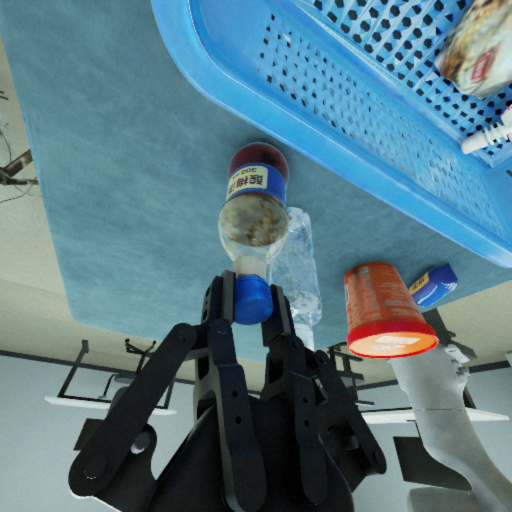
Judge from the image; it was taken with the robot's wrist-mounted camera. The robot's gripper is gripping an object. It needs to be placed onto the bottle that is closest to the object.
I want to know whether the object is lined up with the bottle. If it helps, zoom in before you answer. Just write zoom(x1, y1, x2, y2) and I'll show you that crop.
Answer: zoom(200, 220, 300, 320)
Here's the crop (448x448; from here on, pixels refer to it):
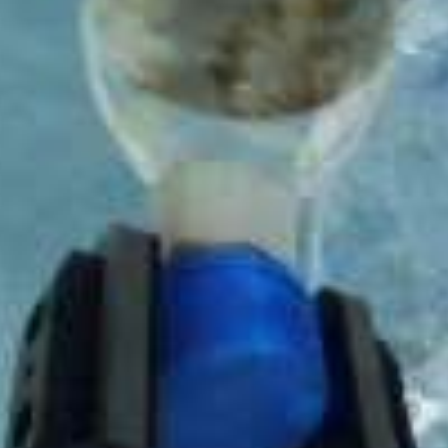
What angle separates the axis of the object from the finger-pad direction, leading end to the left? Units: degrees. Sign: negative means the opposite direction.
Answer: +1
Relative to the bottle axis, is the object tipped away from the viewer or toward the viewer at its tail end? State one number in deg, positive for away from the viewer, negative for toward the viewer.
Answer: -12
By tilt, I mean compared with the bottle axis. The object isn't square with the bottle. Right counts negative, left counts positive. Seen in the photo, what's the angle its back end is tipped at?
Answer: -9°
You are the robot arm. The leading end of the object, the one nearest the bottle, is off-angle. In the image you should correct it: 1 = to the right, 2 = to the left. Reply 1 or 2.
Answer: 1
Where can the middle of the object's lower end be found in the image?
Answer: (215, 319)
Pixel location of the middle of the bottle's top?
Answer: (217, 283)
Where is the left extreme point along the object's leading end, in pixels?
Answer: (115, 322)
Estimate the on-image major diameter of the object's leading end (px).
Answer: 199 px
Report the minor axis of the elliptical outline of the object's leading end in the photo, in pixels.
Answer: 131 px
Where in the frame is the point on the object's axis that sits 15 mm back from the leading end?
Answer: (225, 398)
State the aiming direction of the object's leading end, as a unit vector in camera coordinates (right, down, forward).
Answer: [-0.11, -0.64, 0.76]
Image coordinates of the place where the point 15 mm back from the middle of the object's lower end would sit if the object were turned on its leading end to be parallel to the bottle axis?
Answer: (207, 409)
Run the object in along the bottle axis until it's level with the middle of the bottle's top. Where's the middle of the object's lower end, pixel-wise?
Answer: (218, 290)
